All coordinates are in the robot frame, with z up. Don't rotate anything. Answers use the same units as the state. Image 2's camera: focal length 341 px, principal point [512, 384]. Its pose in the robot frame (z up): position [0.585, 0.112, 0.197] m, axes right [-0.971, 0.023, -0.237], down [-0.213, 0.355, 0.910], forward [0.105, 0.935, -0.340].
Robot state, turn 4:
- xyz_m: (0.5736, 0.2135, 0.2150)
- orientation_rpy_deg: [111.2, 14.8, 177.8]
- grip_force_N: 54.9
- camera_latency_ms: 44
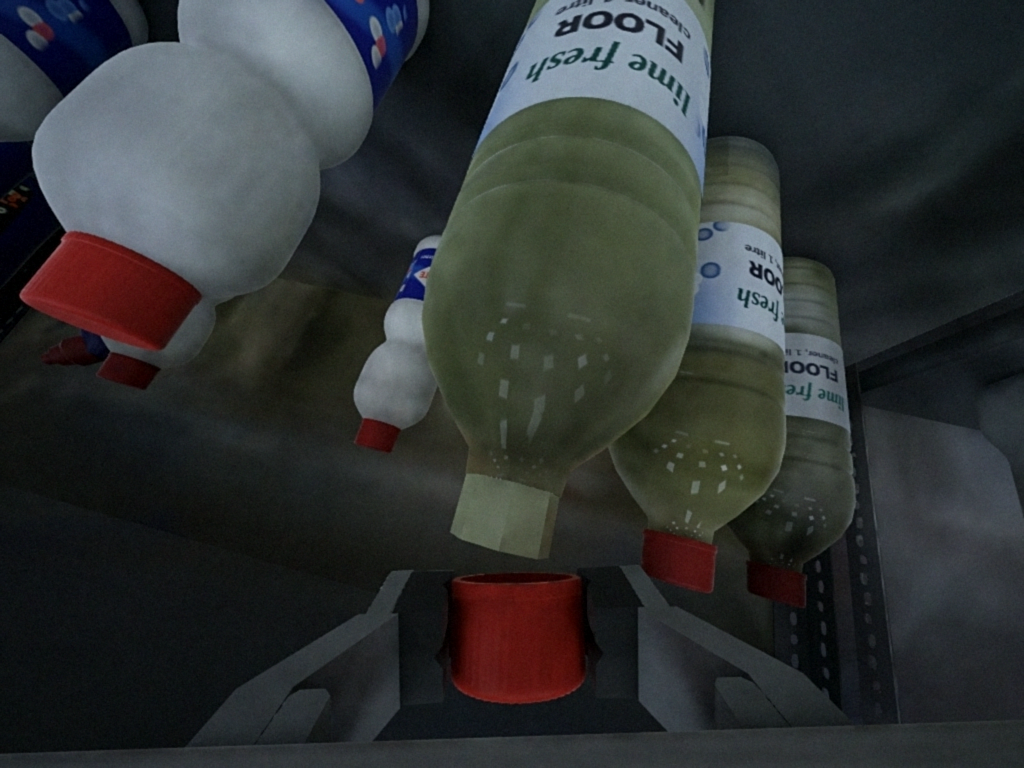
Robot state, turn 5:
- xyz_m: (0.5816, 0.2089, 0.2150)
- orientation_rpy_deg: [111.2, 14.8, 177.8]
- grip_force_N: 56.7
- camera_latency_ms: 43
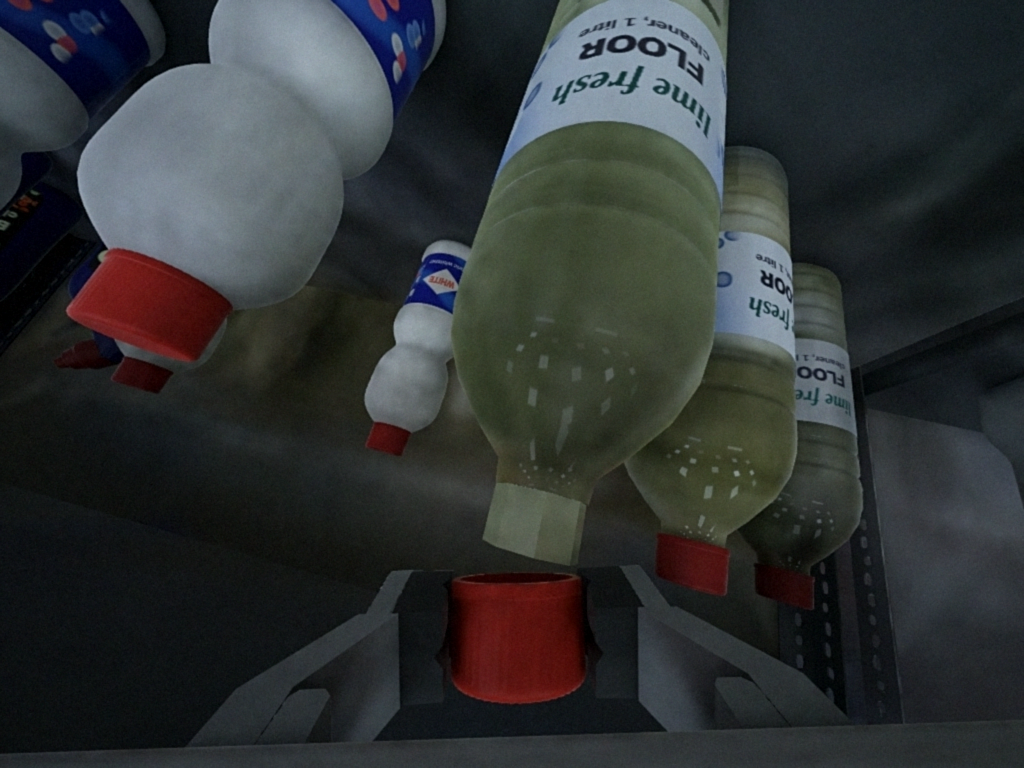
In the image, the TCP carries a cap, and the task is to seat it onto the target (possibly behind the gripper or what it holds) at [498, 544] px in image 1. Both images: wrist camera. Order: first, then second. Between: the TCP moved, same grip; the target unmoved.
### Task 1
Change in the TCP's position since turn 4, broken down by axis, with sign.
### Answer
(0.0080, -0.0046, 0.0000)

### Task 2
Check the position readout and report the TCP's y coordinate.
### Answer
0.2089
